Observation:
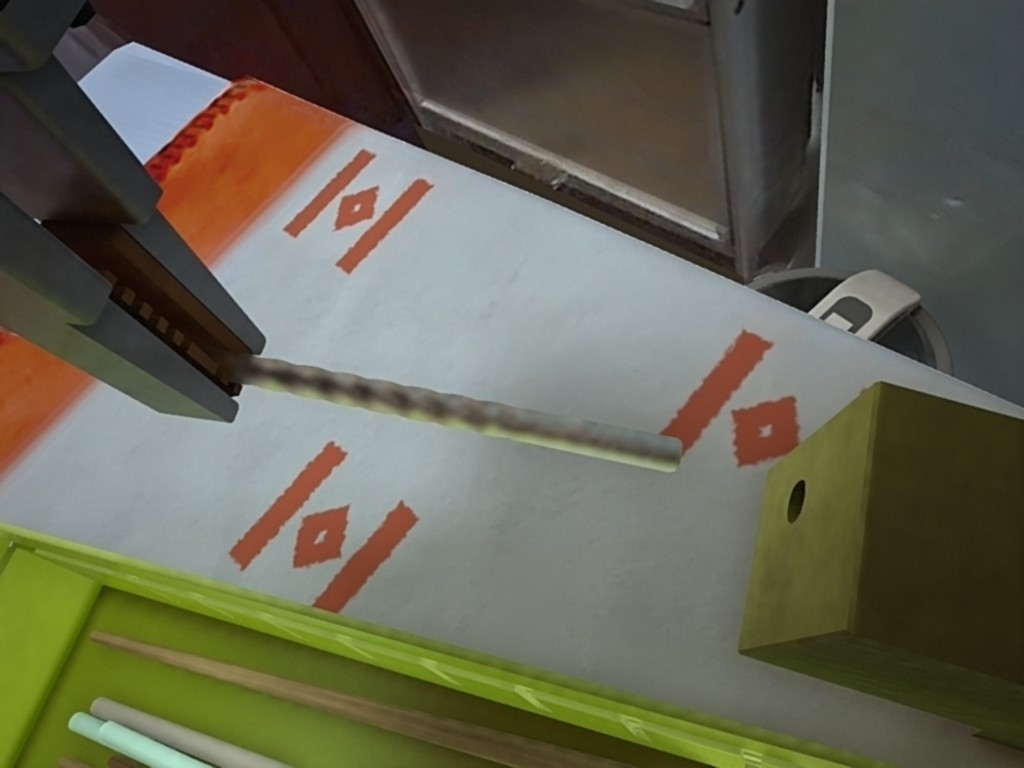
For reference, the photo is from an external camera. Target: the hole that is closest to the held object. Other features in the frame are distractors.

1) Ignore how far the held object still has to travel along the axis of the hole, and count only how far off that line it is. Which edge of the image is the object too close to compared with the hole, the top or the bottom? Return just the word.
top
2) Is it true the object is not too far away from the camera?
Yes
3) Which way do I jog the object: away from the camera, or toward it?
away
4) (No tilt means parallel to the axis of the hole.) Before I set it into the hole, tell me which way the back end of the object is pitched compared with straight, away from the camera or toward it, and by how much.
Away from the camera by 2°
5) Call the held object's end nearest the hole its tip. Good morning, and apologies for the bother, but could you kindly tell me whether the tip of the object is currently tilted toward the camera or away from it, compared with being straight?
Toward
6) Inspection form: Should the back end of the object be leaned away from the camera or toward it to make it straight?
The back end should be leaned 2° toward the camera.
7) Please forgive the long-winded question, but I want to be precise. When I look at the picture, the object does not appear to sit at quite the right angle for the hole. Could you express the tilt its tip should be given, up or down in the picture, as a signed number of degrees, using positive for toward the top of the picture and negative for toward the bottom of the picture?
-5°
